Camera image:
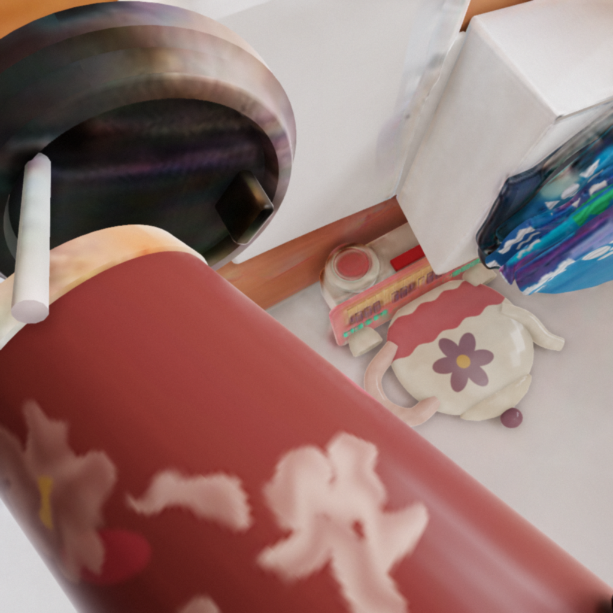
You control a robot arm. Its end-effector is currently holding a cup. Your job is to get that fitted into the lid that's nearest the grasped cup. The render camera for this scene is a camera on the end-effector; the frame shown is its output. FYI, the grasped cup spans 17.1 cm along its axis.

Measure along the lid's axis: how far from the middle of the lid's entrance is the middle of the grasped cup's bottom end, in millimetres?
19 mm
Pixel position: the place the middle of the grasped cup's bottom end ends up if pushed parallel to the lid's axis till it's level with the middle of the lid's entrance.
(59, 269)
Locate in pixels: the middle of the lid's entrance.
(160, 216)
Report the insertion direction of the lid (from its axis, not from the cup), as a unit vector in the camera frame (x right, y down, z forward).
[-0.48, -0.81, 0.34]
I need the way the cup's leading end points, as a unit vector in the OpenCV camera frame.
[-0.73, -0.65, 0.21]
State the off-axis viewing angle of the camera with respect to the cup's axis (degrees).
61
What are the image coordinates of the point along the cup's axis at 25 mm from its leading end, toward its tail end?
(148, 396)
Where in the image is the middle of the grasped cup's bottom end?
(81, 327)
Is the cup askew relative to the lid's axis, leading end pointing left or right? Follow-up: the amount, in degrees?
19 deg left
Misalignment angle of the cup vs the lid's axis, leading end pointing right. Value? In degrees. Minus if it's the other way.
-19
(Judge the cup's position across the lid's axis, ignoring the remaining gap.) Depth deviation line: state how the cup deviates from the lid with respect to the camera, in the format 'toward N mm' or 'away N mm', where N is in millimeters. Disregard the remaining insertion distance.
away 8 mm
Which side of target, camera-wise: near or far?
Far.
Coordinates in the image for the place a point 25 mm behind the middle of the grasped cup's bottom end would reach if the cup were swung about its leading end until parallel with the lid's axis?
(115, 417)
